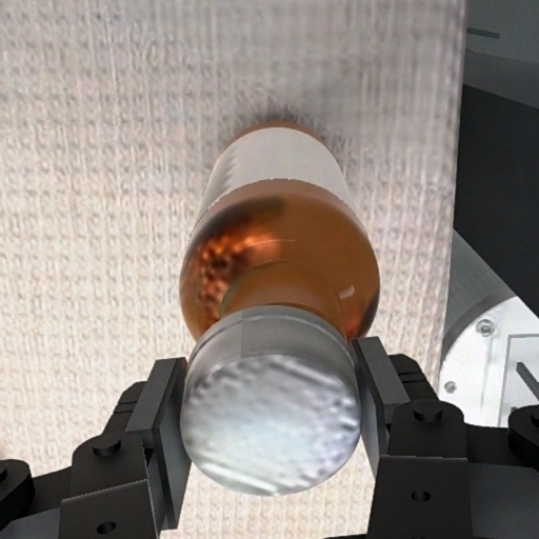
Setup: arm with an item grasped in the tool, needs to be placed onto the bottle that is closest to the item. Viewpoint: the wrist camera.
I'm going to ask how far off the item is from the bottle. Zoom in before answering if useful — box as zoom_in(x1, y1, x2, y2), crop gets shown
zoom_in(110, 200, 390, 480)
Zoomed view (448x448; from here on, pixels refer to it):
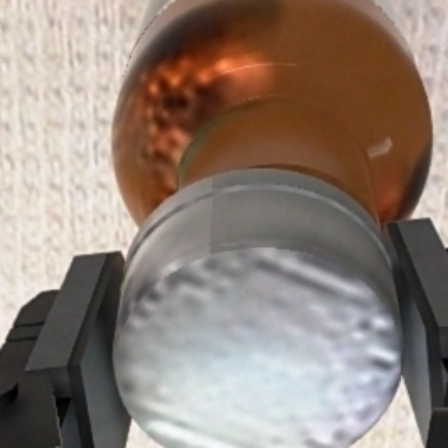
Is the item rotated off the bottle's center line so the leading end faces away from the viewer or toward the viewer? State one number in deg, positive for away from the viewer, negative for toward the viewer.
-4
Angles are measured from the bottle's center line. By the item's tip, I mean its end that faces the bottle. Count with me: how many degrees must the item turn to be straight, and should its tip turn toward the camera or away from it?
4 degrees, away from the camera.
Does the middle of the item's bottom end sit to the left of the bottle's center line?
Yes
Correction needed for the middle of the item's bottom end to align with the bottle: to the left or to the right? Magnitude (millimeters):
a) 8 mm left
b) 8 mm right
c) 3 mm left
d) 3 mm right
d
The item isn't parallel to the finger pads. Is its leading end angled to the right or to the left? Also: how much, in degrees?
0°
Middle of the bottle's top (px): [276, 262]
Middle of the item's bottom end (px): [258, 285]
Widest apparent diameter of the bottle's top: 219 px
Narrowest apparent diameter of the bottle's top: 190 px
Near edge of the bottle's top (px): [269, 163]
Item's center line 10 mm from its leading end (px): [260, 327]
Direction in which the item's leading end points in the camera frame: [-0.03, -0.43, 0.90]
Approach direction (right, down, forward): [-0.03, -0.37, 0.93]
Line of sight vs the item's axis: 35°
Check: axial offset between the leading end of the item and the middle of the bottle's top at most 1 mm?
No
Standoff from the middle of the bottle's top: 6 mm
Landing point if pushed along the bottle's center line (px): [257, 265]
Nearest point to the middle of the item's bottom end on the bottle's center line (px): [278, 283]
